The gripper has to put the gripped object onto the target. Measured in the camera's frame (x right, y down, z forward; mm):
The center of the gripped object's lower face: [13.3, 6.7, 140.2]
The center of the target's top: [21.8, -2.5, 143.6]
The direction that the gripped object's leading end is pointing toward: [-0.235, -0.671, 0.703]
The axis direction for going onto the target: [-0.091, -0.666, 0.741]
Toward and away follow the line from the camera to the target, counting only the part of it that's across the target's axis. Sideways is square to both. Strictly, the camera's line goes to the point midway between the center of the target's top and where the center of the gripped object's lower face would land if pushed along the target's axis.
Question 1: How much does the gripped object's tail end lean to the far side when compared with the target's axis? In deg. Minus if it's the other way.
4
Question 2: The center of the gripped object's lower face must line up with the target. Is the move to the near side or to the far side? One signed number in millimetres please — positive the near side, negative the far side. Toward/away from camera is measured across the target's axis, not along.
1.9
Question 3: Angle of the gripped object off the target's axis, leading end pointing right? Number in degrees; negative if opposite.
-8
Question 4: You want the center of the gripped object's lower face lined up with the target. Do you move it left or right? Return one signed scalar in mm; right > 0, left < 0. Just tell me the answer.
10.1
